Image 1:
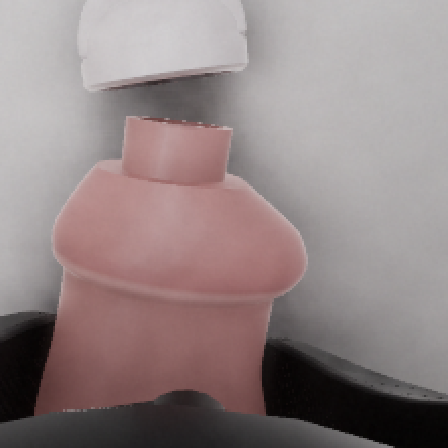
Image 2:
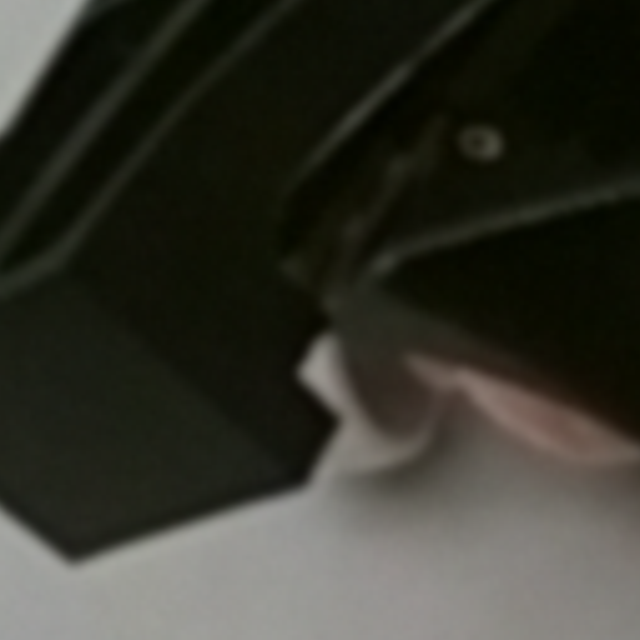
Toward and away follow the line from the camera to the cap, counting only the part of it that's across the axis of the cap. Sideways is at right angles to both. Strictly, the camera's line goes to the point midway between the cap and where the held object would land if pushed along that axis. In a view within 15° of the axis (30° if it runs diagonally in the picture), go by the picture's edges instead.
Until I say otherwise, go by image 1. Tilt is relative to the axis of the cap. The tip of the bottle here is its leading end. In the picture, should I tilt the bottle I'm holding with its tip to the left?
Yes

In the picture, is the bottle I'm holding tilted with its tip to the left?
No

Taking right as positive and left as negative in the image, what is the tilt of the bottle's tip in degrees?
14°

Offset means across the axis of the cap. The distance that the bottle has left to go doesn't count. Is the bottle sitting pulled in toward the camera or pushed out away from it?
Pulled in toward the camera, 1.6 mm.

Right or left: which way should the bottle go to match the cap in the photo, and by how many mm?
Left, 1.6 mm

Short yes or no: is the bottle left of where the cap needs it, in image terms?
No
